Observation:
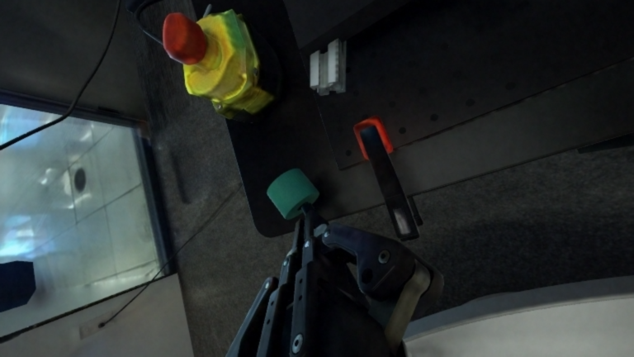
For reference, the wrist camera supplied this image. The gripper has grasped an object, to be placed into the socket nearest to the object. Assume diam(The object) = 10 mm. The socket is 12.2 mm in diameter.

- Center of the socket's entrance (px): [302, 206]
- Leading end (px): [306, 206]
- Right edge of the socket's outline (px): [308, 201]
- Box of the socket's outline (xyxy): [297, 201, 308, 210]
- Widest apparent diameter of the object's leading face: 11 px
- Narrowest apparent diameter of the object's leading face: 5 px
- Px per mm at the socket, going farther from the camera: 0.3
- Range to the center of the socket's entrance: 19.5 cm
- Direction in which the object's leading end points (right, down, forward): [-0.46, -0.71, 0.54]
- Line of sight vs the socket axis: 76°
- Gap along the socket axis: 2 mm
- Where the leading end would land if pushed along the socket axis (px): [305, 204]
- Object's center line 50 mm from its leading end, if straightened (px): [343, 252]
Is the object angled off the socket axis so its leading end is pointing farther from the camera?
Yes
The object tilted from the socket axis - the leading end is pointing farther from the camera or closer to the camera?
Farther
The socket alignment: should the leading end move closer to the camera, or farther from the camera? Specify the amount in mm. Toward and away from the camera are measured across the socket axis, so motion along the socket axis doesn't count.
Hard to tell from this view: somewhere between 14 mm closer and 2 mm farther. A closer look or another angle would help.
